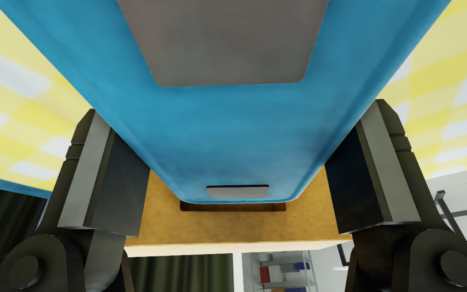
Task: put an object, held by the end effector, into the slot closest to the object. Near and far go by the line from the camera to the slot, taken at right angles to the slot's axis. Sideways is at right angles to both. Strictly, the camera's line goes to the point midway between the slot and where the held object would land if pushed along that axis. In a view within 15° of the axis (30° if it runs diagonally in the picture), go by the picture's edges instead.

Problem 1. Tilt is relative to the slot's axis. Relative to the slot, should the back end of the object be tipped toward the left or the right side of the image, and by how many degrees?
Toward the right side, 11 degrees

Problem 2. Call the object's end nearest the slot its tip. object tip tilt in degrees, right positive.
11

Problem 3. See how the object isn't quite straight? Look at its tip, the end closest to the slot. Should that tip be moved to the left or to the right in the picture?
Left

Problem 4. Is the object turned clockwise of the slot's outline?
Yes.

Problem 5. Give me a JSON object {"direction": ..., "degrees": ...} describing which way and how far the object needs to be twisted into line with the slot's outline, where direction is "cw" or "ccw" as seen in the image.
{"direction": "ccw", "degrees": 3}

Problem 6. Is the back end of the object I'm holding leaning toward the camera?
Yes.

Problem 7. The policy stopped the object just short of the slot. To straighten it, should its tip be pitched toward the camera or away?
Its tip should be pitched toward the camera.
